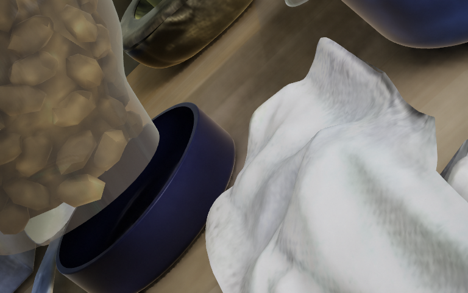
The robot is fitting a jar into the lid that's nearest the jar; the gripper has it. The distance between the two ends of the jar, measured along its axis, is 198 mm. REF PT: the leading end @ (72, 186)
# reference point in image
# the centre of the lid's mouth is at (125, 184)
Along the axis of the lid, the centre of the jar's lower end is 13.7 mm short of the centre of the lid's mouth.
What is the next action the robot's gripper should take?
Tilt the jar's rear end 15.4 degrees toward the bottom of the picture and 4.9 degrees away from the viewer, pivoting on its leading end. Move the jar 10.3 mm toward the top of the picture and 4.2 mm away from the viewer. Then push it straight in.
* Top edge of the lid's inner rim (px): (187, 105)
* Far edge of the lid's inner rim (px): (103, 169)
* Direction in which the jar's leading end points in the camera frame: [0.49, 0.78, 0.38]
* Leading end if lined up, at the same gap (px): (91, 157)
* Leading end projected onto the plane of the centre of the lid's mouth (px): (107, 213)
